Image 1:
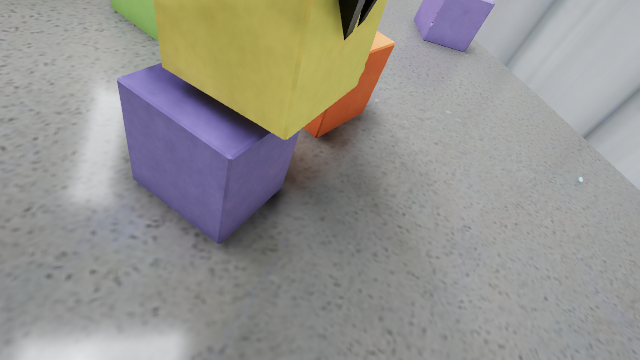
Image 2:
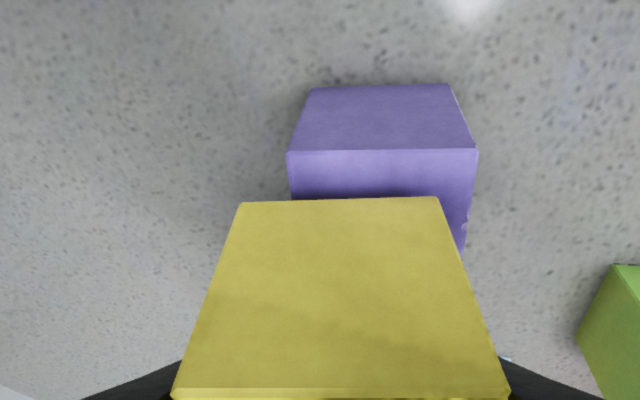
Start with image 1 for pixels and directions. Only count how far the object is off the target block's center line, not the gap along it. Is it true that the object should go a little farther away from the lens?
No
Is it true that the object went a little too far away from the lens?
Yes
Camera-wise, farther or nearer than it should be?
Farther
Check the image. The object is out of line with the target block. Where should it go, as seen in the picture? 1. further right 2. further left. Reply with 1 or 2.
2
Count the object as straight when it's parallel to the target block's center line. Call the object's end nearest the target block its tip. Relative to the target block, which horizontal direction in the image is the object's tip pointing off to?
Right
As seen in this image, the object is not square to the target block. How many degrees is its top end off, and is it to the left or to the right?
4 degrees, to the left
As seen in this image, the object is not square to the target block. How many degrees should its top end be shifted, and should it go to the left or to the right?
4 degrees, to the right
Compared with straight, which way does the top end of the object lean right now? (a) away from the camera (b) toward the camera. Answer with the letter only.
a
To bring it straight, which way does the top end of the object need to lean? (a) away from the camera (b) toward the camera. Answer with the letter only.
b
